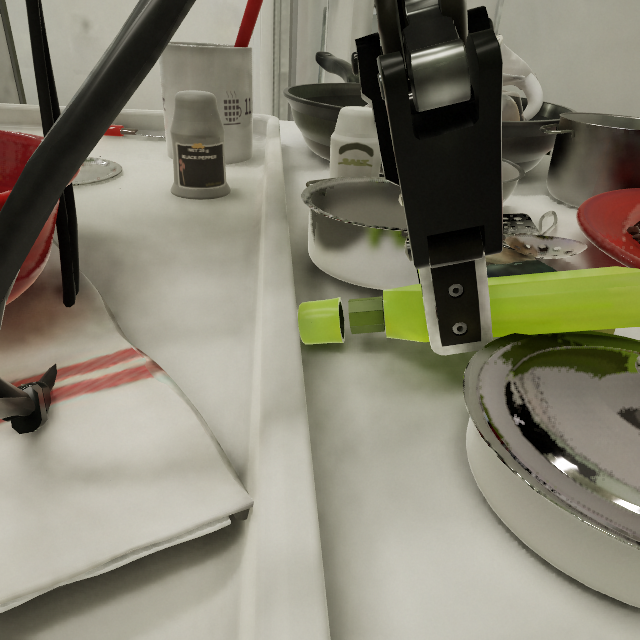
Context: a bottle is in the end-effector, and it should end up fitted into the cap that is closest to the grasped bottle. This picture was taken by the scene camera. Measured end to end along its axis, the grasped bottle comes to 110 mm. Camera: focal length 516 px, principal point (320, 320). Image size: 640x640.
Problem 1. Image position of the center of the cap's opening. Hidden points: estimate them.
(341, 320)
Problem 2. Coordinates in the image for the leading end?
(350, 316)
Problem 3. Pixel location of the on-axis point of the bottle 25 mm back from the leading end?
(411, 311)
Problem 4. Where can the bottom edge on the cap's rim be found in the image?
(343, 339)
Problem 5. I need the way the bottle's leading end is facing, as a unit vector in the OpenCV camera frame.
[-0.98, 0.08, 0.16]
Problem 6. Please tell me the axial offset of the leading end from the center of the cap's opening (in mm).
4 mm
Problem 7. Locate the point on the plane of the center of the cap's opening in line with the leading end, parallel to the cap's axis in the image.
(340, 317)
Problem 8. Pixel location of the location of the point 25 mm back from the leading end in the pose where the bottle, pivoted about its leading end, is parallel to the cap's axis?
(411, 311)
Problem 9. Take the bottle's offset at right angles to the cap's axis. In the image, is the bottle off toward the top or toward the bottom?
Top
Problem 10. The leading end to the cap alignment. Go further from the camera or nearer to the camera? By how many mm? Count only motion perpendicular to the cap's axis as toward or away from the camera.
Can't tell exactly from this view: probably between 2 mm further and 17 mm further. A closer look or another angle would help.
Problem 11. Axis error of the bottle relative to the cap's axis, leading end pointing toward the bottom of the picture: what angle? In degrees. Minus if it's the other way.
0
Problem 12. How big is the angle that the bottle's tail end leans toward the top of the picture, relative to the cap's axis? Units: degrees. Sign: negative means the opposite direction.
0
